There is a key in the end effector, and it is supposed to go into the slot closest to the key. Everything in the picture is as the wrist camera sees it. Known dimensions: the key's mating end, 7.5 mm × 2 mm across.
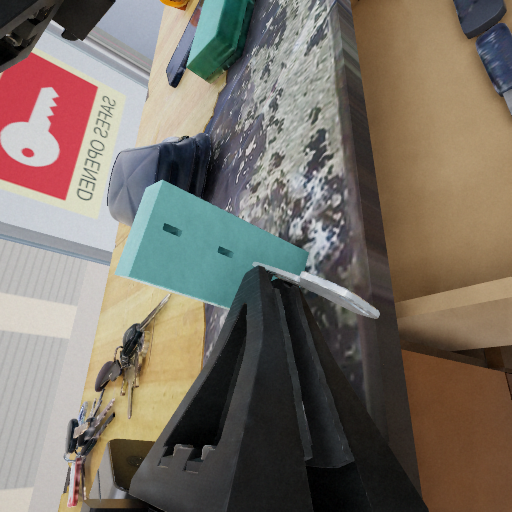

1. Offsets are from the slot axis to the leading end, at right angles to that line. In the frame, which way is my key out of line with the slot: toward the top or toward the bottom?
bottom

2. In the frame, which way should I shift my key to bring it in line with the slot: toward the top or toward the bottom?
top

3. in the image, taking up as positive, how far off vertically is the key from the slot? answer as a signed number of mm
-6 mm

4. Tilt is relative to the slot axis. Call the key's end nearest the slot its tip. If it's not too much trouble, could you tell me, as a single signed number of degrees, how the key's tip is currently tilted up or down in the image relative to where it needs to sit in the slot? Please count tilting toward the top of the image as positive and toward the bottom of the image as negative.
+9°

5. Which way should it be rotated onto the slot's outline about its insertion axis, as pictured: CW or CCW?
CCW

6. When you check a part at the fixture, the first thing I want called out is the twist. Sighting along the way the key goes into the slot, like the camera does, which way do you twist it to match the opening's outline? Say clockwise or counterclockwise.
counterclockwise

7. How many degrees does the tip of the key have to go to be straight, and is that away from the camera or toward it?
6°, toward the camera

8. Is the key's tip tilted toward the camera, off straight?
No.

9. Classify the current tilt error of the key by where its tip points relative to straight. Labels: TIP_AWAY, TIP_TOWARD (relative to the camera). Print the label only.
TIP_AWAY

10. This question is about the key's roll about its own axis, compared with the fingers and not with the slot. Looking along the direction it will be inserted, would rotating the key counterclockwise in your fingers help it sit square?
Yes
